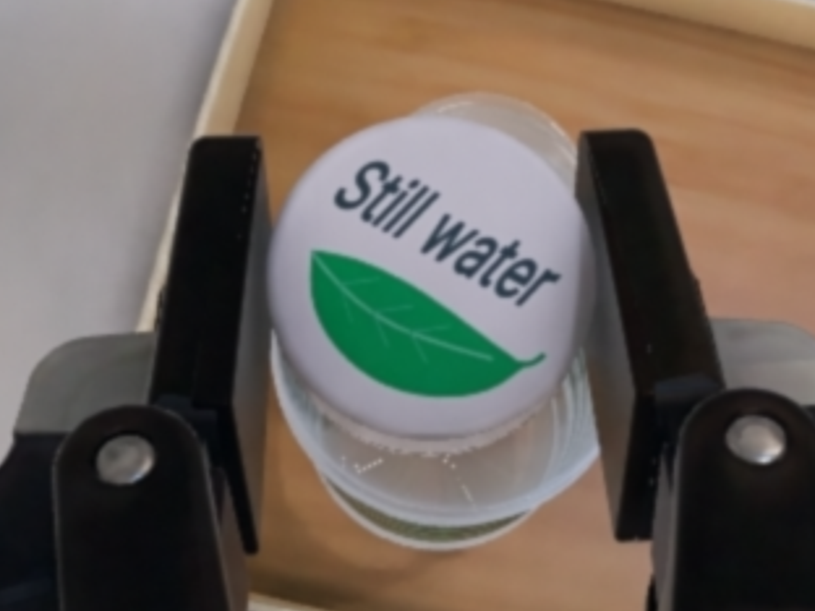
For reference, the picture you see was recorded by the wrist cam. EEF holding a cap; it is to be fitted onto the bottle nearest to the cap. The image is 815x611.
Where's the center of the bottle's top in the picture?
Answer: (480, 193)
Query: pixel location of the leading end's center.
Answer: (429, 300)
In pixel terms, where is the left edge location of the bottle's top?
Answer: (369, 177)
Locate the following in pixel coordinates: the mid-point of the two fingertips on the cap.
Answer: (424, 205)
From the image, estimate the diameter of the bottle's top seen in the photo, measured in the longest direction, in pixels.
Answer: 226 px
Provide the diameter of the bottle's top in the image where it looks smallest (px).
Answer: 211 px
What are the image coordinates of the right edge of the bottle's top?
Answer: (592, 210)
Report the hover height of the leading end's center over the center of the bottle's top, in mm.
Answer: 5.6 mm
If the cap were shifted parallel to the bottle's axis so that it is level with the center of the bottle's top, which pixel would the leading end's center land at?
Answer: (427, 313)
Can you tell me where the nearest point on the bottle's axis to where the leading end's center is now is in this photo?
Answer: (484, 177)
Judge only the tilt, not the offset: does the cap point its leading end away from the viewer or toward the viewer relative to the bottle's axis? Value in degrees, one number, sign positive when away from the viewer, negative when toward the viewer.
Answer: +4
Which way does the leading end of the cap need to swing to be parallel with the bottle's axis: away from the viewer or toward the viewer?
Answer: toward
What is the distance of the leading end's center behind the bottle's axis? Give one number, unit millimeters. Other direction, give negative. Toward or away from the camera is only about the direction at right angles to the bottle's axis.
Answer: -14.6
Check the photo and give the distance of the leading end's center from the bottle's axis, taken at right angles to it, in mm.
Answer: 15.1 mm
